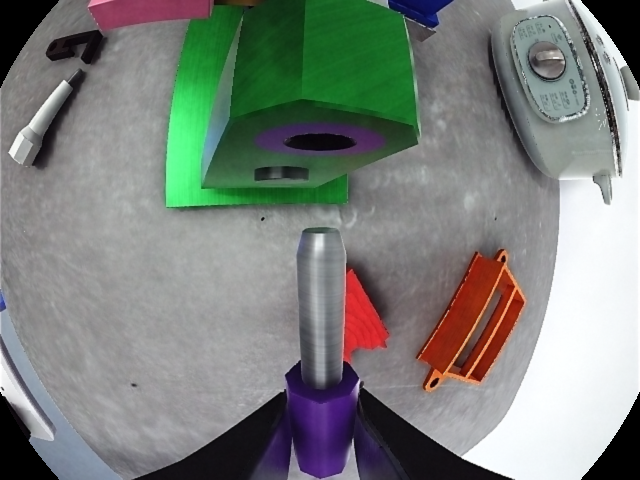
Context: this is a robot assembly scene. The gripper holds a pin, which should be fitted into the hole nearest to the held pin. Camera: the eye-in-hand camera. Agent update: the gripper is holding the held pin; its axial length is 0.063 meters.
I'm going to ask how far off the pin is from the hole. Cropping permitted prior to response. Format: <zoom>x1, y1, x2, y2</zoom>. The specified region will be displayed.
<zoom>140, 60, 500, 420</zoom>
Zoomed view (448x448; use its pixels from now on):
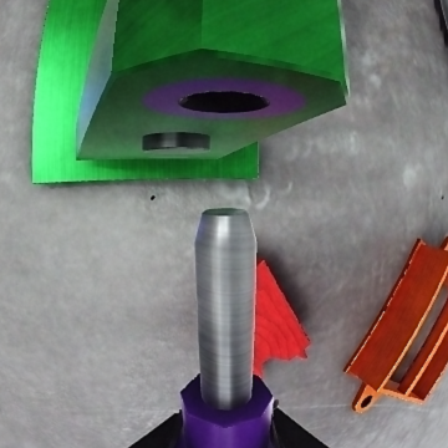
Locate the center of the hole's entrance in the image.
(223, 102)
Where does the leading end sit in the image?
(225, 210)
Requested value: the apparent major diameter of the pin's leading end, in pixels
52
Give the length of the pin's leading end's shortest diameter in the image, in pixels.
6
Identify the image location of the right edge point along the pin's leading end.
(251, 210)
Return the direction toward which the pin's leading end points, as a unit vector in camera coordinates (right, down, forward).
[-0.01, -0.99, -0.16]
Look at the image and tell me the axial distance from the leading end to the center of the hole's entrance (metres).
0.0127
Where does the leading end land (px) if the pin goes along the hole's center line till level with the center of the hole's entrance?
(224, 110)
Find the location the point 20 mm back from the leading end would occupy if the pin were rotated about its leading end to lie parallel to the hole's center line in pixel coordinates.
(226, 347)
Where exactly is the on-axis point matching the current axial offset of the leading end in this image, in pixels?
(224, 215)
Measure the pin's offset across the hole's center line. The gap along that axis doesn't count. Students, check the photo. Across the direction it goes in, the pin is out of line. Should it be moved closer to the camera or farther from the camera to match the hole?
Closer
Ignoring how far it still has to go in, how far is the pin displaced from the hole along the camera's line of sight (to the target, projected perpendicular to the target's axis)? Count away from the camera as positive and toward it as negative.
+4.6 mm
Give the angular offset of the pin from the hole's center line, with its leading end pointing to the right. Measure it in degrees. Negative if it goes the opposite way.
0.0
